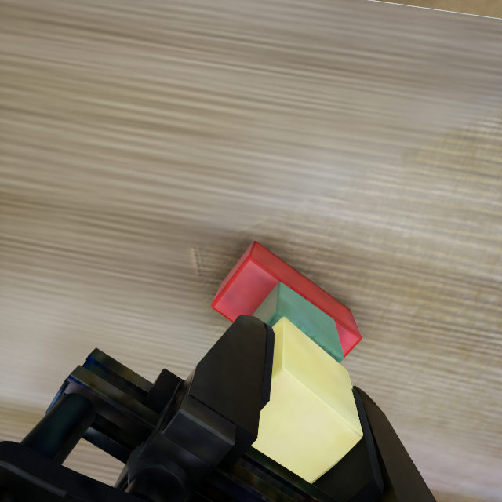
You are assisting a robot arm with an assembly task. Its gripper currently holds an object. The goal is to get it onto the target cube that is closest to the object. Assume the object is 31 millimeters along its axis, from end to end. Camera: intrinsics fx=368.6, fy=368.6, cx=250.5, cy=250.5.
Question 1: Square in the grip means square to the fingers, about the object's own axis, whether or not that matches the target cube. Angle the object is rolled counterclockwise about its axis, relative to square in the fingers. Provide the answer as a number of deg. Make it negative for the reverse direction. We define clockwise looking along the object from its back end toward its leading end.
-7.2

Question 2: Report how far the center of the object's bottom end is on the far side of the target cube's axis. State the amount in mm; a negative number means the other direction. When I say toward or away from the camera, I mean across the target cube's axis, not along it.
-1

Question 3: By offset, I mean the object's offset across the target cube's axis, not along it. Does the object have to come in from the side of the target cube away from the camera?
No

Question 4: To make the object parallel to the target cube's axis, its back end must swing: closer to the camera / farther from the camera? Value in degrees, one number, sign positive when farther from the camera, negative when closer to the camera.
+0.5

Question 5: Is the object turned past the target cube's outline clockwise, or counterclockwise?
clockwise

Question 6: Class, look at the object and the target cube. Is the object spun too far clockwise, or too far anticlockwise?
clockwise

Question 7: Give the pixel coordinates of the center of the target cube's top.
[286, 364]

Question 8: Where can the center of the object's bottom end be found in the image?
[286, 371]

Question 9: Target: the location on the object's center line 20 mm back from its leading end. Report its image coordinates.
[286, 411]

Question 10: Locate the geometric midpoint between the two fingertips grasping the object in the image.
[288, 384]

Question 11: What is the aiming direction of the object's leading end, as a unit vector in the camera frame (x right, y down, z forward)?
[0.09, -0.25, 0.96]

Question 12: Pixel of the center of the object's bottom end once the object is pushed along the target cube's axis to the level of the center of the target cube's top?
[286, 362]
